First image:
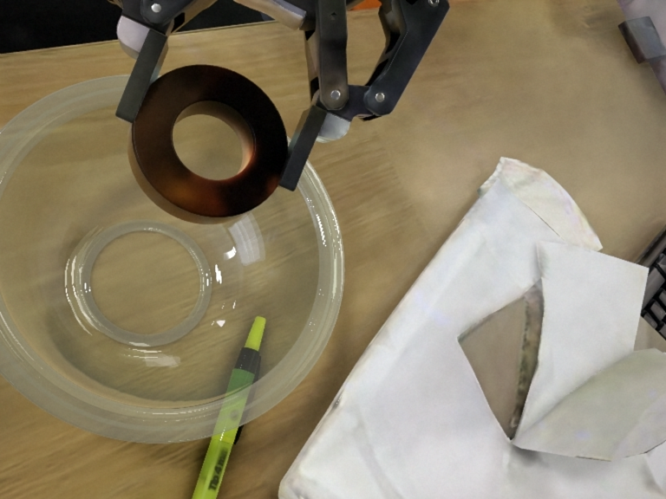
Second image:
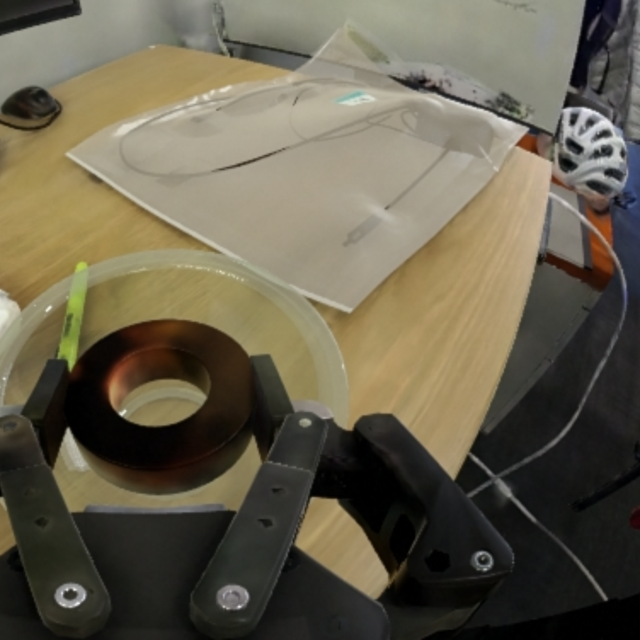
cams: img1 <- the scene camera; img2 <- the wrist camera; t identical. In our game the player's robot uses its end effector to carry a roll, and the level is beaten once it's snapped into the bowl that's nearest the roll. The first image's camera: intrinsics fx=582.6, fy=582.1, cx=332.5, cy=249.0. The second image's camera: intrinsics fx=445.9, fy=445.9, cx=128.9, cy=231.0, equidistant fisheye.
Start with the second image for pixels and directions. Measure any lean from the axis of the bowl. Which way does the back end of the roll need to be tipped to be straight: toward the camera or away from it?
The back end needs to be tipped toward the camera.
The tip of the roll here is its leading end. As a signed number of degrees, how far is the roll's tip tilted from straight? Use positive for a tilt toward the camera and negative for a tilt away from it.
+9.1°
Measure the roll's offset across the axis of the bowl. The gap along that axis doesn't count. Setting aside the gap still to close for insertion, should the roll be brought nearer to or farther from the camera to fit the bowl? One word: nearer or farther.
farther
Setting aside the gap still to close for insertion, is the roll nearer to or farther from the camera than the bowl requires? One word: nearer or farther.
nearer
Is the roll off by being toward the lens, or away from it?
Toward the lens, 34 mm.
